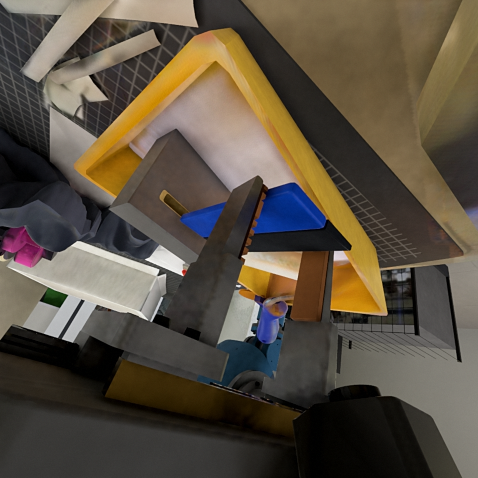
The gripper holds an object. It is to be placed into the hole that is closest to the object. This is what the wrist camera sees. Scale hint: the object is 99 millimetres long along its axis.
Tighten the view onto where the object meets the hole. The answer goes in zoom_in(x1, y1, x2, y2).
zoom_in(110, 80, 390, 360)
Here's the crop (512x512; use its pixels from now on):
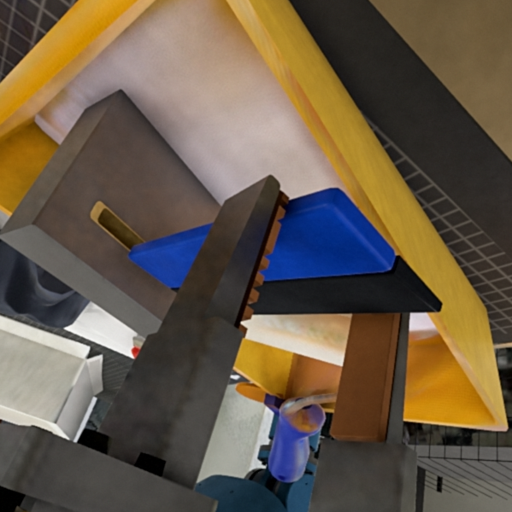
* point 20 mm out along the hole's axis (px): (180, 246)
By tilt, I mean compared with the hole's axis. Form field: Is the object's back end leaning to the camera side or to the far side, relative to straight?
The back end leans 13.9° to the camera side.
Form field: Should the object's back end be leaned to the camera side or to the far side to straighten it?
The back end should be leaned 13.9° to the far side.
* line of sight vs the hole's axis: 41.6°
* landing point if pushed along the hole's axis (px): (157, 287)
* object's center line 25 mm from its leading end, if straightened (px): (223, 279)
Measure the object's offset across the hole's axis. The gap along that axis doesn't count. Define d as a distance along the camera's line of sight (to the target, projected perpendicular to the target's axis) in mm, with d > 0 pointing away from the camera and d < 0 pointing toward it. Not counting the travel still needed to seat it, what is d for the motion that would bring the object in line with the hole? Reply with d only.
-3.4
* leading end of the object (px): (175, 285)
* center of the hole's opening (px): (145, 253)
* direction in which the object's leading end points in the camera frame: [-0.62, 0.04, 0.78]
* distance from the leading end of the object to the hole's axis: 15.2 mm
